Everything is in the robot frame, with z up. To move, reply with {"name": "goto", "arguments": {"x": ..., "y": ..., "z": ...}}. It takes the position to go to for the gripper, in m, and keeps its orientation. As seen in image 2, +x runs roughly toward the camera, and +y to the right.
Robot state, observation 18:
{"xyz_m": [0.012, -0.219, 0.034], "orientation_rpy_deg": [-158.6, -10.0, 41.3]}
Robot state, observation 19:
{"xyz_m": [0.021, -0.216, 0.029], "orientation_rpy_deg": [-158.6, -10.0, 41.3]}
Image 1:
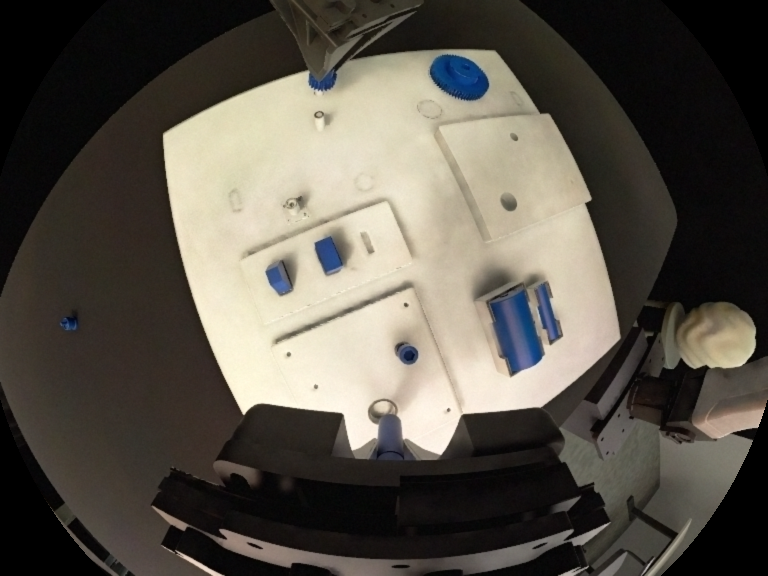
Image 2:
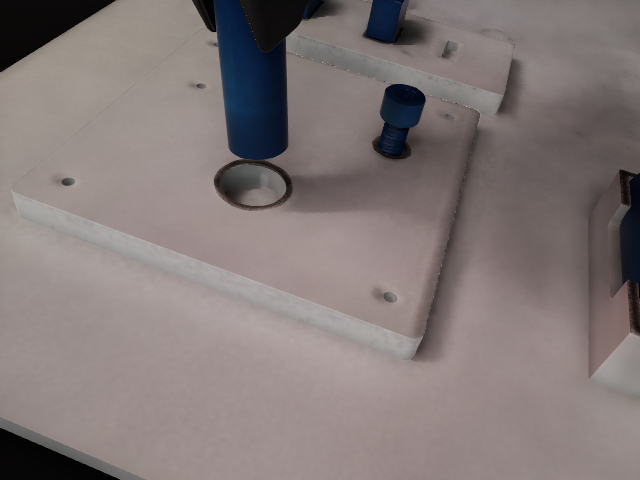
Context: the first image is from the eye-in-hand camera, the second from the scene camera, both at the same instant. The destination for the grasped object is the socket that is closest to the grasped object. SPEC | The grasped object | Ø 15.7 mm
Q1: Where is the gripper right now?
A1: [0.021, -0.216, 0.029]
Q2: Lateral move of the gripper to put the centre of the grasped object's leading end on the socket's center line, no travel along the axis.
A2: {"name": "goto", "arguments": {"x": 0.018, "y": -0.216, "z": 0.029}}
